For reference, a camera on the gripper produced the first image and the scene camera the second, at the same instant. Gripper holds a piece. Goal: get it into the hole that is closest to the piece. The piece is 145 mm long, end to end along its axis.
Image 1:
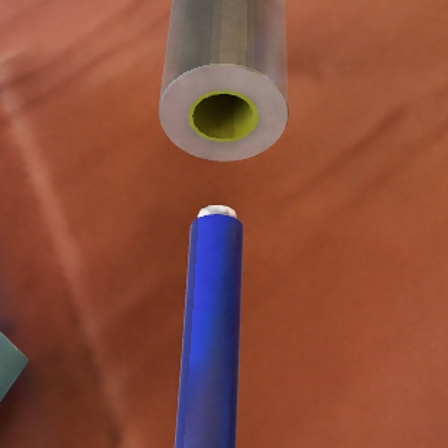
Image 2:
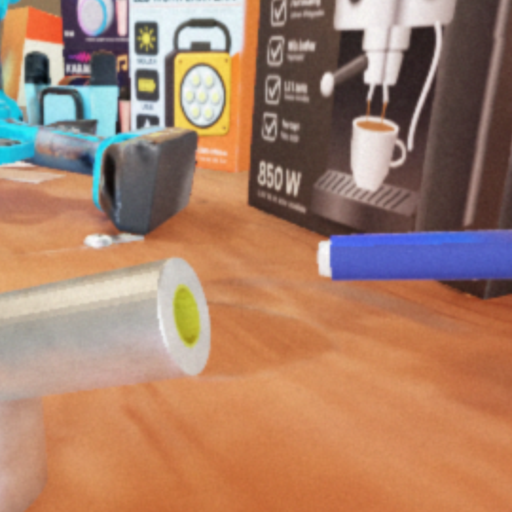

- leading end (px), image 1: x=217, y=214
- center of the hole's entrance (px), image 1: x=223, y=117
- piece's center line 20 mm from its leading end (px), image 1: x=211, y=319
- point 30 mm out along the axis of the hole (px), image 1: x=218, y=226
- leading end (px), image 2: x=319, y=258
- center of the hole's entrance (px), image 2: x=187, y=315
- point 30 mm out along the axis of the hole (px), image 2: x=313, y=294
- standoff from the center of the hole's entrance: 33.2 mm
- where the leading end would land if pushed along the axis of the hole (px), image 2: x=177, y=285
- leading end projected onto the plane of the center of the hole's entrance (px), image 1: x=223, y=89
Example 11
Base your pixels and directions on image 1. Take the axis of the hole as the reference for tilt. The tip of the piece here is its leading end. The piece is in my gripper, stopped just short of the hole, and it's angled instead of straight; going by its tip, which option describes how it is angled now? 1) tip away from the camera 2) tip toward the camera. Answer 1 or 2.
2
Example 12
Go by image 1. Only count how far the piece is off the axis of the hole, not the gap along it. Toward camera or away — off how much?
7.7 mm toward the camera.
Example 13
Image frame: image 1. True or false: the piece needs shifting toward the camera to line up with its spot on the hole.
False
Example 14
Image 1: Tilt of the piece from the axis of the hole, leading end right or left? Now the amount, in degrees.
1° right
